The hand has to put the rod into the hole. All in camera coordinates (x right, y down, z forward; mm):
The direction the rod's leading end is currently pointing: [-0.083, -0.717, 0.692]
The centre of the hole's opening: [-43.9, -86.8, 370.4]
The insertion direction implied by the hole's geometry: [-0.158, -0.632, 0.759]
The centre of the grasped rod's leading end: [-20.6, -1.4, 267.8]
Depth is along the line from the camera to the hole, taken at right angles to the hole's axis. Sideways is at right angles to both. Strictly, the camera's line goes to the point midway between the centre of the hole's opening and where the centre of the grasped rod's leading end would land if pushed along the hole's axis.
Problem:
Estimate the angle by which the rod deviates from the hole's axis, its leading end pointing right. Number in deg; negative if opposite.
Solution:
5

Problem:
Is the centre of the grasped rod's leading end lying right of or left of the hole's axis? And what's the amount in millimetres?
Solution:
2 mm right

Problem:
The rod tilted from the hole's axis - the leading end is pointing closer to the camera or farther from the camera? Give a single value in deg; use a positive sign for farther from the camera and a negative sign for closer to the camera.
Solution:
-6
